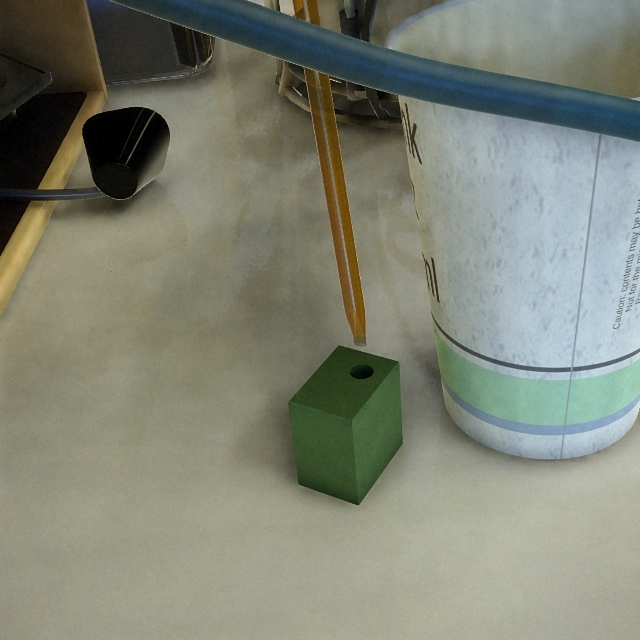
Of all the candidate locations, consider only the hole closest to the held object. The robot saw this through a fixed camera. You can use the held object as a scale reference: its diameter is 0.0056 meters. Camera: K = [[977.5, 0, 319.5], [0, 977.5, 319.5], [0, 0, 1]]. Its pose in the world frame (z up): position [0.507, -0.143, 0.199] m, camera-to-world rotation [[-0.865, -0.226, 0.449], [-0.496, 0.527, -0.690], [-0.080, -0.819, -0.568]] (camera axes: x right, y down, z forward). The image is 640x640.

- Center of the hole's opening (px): (361, 371)
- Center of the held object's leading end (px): (360, 344)
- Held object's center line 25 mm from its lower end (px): (347, 262)
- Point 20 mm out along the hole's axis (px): (357, 312)
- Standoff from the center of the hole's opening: 9.9 mm
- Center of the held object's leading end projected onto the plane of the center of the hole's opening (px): (362, 373)
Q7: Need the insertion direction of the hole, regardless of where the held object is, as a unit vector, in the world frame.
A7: [0.00, 0.00, -1.00]
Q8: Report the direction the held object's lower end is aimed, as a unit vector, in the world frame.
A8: [-0.13, 0.06, -0.99]
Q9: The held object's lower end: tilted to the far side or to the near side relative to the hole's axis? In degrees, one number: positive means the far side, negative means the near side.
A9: -7
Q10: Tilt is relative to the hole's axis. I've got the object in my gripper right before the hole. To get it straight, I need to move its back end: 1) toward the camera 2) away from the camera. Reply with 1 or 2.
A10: 1
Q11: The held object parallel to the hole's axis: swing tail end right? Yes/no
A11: Yes
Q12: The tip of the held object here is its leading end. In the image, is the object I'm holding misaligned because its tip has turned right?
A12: Yes
